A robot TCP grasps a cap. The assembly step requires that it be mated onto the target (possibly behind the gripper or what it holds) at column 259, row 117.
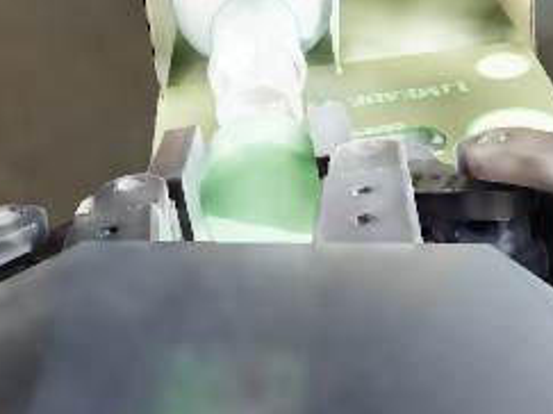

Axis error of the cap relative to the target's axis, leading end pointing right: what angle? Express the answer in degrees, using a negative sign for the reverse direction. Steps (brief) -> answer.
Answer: Leading end at (261, 166)
20 mm back along its center line: (262, 201)
If it were straight, that would be at (265, 229)
The difference has a component of 1.3 px left
At about 5.2 px/mm, that's 1.3 / 5.2 = 0.2 mm
Its tail end leans asin(0.2 / 20) = 1° that way, so its leading end points right
Final answer: 1
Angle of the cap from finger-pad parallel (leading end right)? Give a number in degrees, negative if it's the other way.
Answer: 0
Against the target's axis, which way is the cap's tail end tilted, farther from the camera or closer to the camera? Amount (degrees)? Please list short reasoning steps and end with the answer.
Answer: Leading end at (261, 166)
20 mm back along its center line: (262, 201)
If it were straight, that would be at (265, 229)
The difference has a component of 24.8 px closer to the camera
At about 4.08 px/mm, that's 24.8 / 4.08 = 6.1 mm
Its tail end leans asin(6.1 / 20) = 18° that way, so its leading end points farther from the camera
Final answer: 18° closer
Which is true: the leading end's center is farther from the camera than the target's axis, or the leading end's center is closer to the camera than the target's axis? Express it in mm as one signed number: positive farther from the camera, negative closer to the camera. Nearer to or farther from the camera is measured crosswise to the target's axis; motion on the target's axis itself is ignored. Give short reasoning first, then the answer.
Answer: Leading end at (261, 166), target at (259, 117)
Gap along the axis ≈ 19.1 mm
Pushed straight on, it lands at (259, 117)
Its miss has a component of 0.4 px farther from the camera
Scale that way ≈ 3.56 px/mm
Offset = 0.4 / 3.56 = 0.1 mm
Final answer: 0.1
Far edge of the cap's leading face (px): (264, 221)
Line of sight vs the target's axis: 33°
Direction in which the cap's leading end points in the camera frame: [0.00, -0.17, 0.99]
